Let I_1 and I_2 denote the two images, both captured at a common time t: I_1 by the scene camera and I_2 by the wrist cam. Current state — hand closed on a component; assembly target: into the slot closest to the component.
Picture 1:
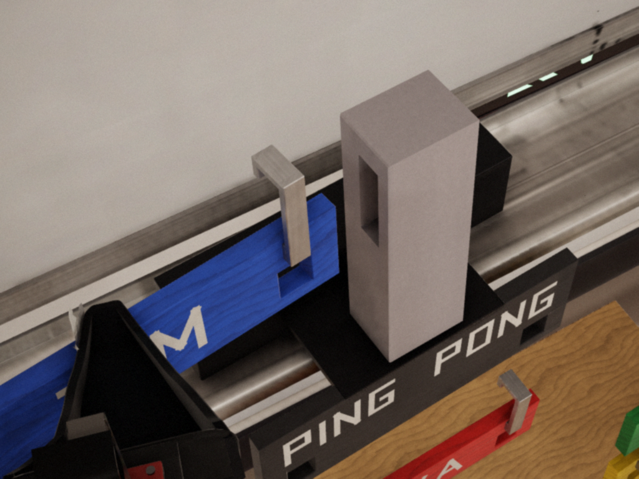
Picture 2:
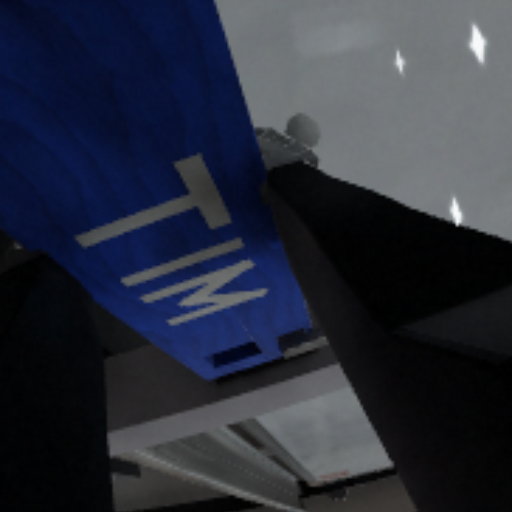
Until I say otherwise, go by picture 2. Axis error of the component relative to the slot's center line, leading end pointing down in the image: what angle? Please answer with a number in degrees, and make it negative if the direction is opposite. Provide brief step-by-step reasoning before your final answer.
Leading end at [257, 351]
50 mm back along its center line: [218, 299]
If it were straight, that would be at [212, 284]
The difference has a component of 15.3 px down in the image
At about 4.1 px/mm, that's 15.3 / 4.1 = 3.7 mm
Its rear end leans asin(3.7 / 50) = 4° that way, so its leading end points up in the image
=> -4
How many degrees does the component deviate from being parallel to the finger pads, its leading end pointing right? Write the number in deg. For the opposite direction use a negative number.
0
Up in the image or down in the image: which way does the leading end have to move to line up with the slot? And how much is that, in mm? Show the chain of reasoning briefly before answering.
Leading end at [257, 351], slot at [258, 355]
Gap along the axis ≈ 19.3 mm
Pushed straight in, it lands at [269, 368]
Its miss has a component of 13.5 px down in the image
Scale that way ≈ 2.76 px/mm
Offset = 13.5 / 2.76 = 4.9 mm
=> Up, 4.9 mm
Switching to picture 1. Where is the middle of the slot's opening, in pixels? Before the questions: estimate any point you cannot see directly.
[369, 202]
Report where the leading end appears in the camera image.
[330, 233]
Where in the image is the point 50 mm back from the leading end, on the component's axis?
[207, 309]
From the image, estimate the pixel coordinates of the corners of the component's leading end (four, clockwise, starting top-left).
[321, 192], [336, 206], [339, 273], [325, 258]
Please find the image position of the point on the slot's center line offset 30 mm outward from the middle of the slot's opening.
[295, 241]
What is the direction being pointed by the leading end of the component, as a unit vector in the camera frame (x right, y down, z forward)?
[0.80, -0.49, 0.35]
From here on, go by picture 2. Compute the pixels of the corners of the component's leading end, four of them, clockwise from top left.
[200, 357], [308, 321], [317, 344], [206, 380]
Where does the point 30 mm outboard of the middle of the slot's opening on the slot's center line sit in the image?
[237, 325]
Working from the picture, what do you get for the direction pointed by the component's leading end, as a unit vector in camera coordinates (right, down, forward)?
[0.18, 0.41, 0.90]
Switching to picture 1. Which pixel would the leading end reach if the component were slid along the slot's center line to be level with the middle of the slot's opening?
[378, 208]
